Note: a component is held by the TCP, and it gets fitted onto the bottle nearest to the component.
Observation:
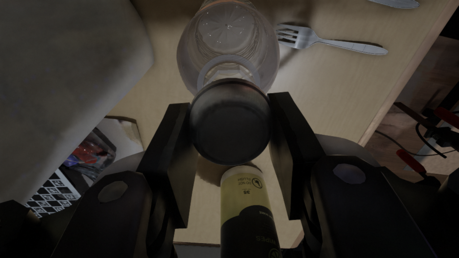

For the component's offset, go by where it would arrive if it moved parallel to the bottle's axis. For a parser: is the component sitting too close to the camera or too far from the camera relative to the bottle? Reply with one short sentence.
It is too close to the camera.
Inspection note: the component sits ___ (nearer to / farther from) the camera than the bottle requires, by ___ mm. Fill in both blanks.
Nearer to, 2.3 mm
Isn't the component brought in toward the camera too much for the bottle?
Yes
